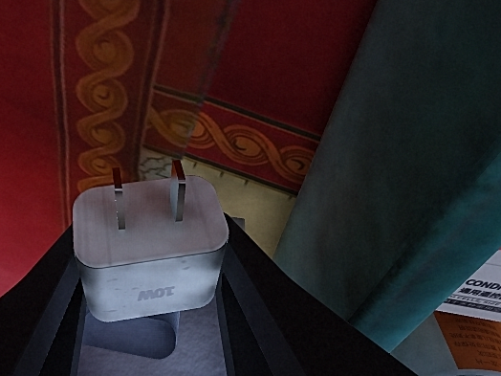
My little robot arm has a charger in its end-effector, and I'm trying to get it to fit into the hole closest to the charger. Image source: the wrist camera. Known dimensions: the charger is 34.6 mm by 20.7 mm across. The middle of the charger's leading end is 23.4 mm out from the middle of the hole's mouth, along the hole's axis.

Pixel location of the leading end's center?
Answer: (148, 277)
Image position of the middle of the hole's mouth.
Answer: (122, 313)
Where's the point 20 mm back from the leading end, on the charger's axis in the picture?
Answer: (148, 240)
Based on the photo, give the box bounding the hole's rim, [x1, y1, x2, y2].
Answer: [63, 274, 179, 359]
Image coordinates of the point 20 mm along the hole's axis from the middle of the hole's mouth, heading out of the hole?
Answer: (120, 283)
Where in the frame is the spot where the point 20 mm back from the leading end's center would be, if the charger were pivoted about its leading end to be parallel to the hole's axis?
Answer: (149, 238)
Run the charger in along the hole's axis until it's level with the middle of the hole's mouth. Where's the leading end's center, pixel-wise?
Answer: (148, 312)
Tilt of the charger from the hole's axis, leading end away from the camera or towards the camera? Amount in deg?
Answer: 1.4 deg away
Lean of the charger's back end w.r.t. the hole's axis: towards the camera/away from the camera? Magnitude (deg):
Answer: 1.4 deg towards
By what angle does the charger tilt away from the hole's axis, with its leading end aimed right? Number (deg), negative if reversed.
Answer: 0.6
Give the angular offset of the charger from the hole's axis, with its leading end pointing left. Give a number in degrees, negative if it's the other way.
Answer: -0.6
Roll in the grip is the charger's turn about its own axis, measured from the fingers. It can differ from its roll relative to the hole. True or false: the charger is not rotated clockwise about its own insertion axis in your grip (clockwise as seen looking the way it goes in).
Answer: True
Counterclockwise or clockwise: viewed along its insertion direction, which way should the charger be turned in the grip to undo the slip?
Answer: It should be turned clockwise in the grip.
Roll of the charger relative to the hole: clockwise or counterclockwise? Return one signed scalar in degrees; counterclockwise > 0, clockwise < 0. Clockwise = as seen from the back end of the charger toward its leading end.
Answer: 18.2
